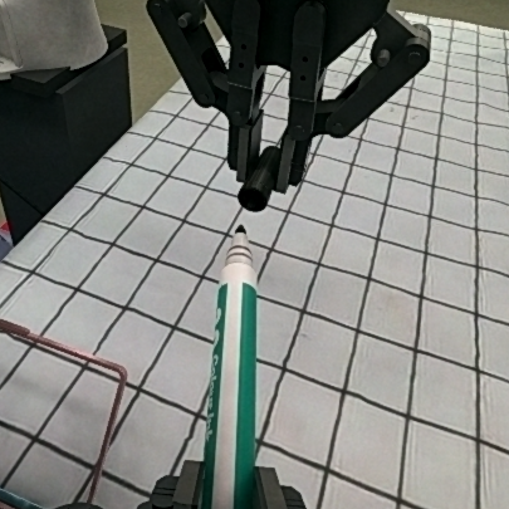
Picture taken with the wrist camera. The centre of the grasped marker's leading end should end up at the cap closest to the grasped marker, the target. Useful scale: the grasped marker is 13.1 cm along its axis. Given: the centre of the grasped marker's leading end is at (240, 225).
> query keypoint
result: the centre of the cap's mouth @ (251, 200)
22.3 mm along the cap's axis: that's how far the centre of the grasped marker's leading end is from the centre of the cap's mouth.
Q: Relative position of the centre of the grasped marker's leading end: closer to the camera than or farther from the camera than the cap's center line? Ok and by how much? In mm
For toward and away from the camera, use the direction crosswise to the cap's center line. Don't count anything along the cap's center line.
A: 2.3 mm closer
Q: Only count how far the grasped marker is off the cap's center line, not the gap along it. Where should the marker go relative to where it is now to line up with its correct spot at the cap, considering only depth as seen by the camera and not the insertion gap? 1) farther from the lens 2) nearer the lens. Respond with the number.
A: 1
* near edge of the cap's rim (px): (256, 191)
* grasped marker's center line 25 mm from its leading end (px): (238, 265)
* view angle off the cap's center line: 42°
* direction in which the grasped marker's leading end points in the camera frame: [0.05, -0.61, 0.79]
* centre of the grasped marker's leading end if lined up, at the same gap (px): (238, 228)
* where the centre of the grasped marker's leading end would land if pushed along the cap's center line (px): (254, 197)
